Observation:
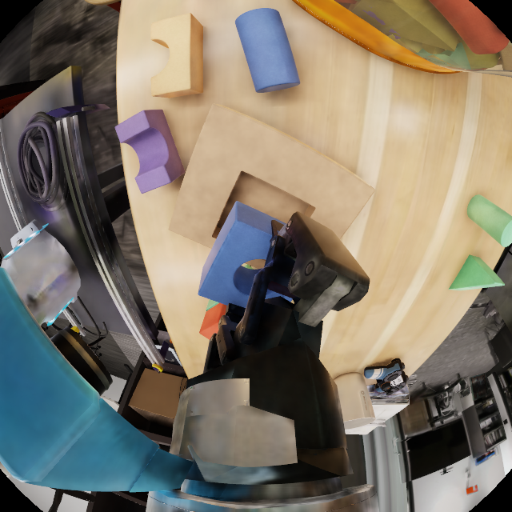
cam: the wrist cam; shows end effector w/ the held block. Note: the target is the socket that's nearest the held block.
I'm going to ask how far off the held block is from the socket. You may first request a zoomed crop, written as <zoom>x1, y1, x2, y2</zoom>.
<zoom>190, 120, 380, 310</zoom>
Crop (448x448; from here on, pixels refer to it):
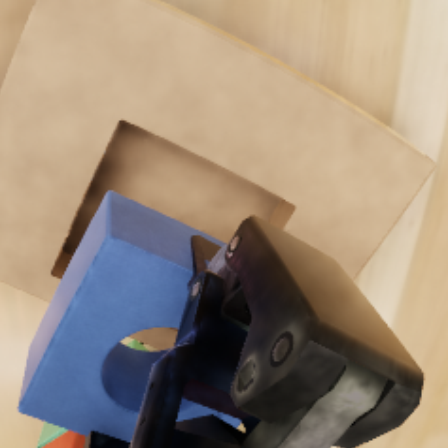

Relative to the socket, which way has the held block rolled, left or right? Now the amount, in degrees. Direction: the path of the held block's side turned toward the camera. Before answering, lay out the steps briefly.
Across its leading end, its midline runs from [63, 274] to [236, 344]
Matched to the socket, that would run from [61, 278] to [238, 341]
So it's rolled about 3° right
Answer: 3° right

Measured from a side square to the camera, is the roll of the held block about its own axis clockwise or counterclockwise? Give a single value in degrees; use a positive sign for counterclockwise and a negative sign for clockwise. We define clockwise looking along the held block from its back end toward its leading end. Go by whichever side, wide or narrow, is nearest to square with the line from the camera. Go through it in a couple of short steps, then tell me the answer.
Across its leading end, its midline runs from [63, 274] to [236, 344]
Square to the camera, that would run from [57, 322] to [251, 300]
So it's rolled about 34° clockwise
Answer: -34

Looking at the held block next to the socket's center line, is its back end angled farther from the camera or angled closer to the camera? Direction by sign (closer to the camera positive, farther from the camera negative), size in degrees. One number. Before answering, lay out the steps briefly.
If it were straight, the held block would be seen about 34° from end-on
It's seen about 34° from end-on
Its back end leans 34 - 34 = 0°
Answer: 0

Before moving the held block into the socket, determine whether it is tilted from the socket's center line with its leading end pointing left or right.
left

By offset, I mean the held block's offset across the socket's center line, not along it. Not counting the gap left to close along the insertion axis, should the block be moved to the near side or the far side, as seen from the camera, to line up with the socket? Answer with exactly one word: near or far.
near

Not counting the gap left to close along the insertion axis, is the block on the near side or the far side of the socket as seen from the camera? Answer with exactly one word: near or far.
far

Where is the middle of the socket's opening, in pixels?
[167, 241]

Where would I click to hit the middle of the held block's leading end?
[154, 311]

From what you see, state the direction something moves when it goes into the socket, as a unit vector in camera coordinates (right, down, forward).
[0.08, -0.56, 0.82]

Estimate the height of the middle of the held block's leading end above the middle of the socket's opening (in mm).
24.9

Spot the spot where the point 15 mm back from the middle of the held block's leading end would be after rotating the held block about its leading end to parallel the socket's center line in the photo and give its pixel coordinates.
[151, 334]

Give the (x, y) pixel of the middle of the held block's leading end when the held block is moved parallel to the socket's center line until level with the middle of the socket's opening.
[159, 279]

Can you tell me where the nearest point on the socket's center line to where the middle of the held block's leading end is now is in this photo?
[163, 271]
